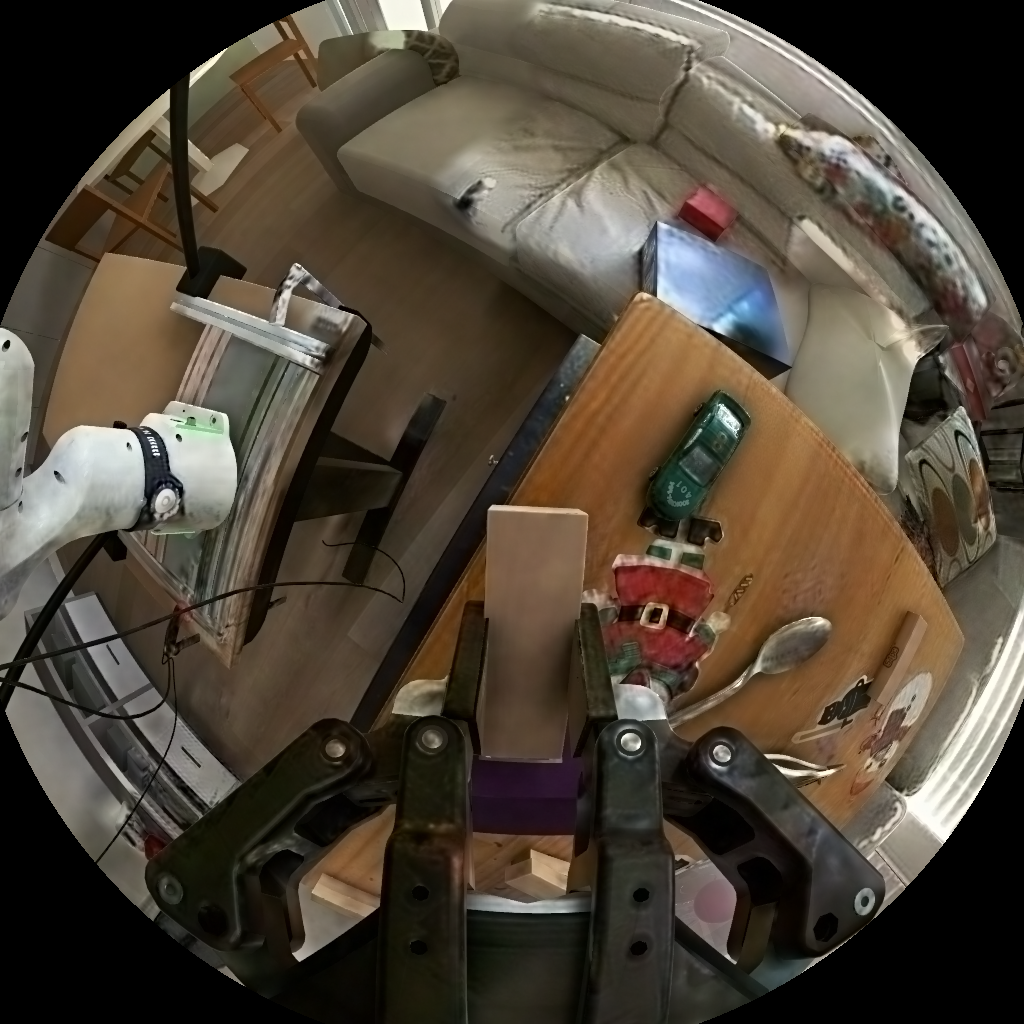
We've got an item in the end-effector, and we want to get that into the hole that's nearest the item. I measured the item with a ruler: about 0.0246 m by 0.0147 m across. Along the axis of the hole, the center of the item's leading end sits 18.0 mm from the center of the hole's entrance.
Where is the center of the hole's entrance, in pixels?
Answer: (521, 743)
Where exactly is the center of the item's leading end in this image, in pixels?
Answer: (521, 743)
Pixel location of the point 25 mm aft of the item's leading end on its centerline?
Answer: (526, 680)
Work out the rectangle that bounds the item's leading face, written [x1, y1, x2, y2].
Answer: [480, 728, 561, 759]
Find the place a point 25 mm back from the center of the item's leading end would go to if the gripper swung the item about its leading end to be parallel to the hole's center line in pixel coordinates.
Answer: (525, 690)
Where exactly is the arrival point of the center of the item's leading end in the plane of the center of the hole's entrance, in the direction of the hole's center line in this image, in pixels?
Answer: (518, 773)
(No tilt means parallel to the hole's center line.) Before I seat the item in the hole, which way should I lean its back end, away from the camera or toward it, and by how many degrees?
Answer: Toward the camera, by 11 degrees.
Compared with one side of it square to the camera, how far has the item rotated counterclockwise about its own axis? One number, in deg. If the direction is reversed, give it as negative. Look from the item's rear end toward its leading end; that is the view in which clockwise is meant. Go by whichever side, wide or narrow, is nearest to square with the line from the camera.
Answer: +3
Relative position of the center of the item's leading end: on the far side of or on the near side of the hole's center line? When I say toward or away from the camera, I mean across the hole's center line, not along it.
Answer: Near side
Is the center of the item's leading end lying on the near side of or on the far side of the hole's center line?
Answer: Near side
